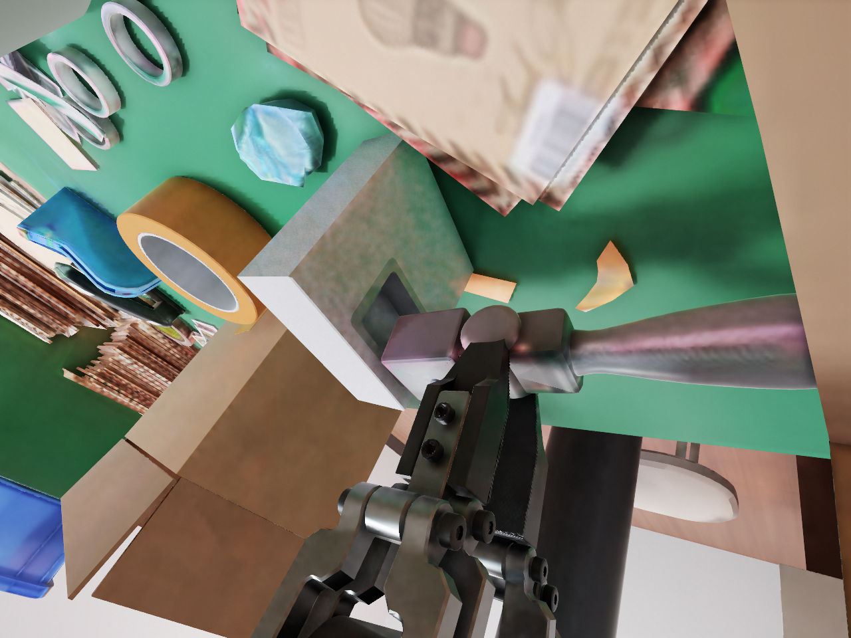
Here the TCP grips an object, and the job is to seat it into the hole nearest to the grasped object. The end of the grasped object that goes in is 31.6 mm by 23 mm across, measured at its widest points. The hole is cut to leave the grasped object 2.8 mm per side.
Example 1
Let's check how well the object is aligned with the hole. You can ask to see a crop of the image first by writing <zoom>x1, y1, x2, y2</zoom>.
<zoom>240, 20, 770, 550</zoom>
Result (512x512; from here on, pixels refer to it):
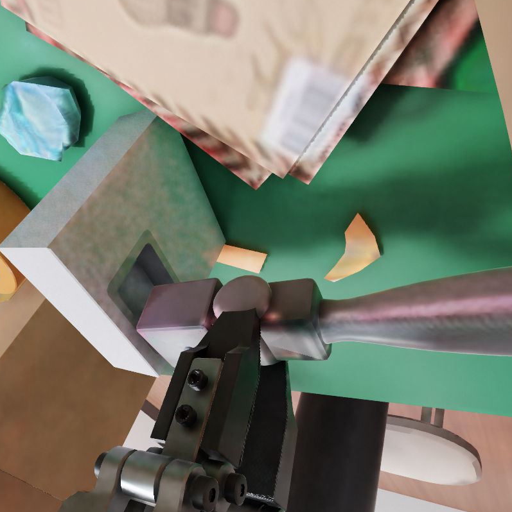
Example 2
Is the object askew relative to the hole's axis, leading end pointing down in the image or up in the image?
Down
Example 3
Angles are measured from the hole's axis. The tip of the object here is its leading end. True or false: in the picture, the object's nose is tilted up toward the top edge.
False
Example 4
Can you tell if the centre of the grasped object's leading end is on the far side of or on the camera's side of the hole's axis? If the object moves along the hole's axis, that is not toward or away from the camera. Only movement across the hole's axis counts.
Far side
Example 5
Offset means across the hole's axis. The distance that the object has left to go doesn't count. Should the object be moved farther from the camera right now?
No
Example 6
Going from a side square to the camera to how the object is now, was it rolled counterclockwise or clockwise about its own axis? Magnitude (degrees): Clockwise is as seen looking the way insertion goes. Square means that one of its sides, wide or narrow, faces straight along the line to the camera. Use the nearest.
35.7° clockwise
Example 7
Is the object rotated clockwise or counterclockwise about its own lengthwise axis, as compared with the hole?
Counterclockwise
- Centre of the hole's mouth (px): [152, 294]
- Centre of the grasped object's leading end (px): [162, 327]
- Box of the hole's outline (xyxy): [115, 240, 182, 345]
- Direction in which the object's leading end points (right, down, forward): [-0.83, 0.10, 0.55]
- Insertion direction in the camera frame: [-0.83, -0.06, 0.56]
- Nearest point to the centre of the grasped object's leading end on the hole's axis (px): [163, 295]
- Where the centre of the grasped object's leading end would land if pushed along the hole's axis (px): [152, 326]
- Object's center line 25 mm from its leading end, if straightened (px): [213, 335]
